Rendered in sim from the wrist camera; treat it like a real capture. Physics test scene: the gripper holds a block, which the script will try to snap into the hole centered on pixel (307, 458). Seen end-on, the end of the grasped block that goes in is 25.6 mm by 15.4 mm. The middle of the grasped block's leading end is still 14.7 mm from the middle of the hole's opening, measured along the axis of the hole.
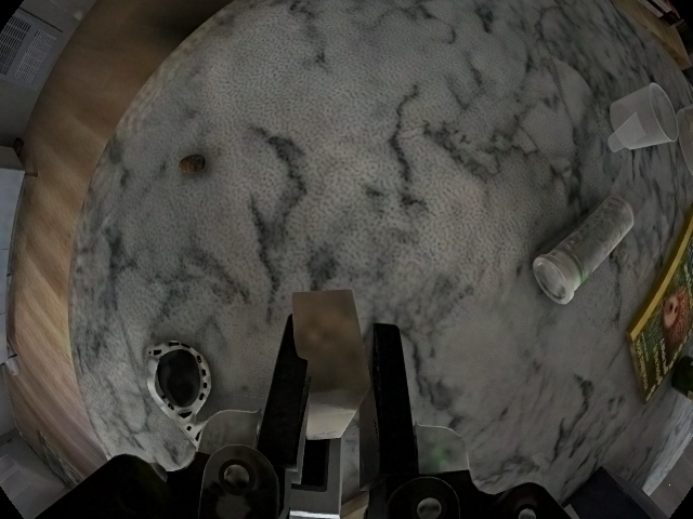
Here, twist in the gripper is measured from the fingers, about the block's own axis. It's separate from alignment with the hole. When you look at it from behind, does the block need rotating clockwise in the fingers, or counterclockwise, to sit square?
clockwise
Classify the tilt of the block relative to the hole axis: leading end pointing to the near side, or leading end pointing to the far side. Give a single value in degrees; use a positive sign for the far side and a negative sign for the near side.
13
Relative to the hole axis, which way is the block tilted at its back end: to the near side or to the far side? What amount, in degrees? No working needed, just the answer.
Near side, 13°
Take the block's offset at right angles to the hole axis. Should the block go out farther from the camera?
No
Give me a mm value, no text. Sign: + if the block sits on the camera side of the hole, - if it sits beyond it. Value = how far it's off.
-15.6
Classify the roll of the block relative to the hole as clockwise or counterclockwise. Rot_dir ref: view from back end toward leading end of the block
Counterclockwise
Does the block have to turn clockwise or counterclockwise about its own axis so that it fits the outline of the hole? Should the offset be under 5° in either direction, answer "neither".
Clockwise
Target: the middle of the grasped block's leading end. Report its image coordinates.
(320, 412)
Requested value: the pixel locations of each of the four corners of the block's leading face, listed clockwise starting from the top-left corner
(301, 388), (333, 385), (341, 437), (306, 441)
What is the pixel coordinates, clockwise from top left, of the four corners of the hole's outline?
(292, 432), (326, 434), (323, 486), (286, 482)
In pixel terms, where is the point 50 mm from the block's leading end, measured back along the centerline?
(319, 378)
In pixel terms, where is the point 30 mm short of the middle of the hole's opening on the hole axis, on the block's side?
(298, 438)
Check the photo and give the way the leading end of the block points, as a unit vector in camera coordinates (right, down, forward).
[-0.08, 0.68, 0.73]
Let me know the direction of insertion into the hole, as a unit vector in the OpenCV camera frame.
[0.00, 0.82, 0.57]
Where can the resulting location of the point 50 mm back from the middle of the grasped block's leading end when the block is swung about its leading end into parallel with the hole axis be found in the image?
(310, 346)
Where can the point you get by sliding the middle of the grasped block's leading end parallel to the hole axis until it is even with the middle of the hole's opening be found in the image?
(322, 424)
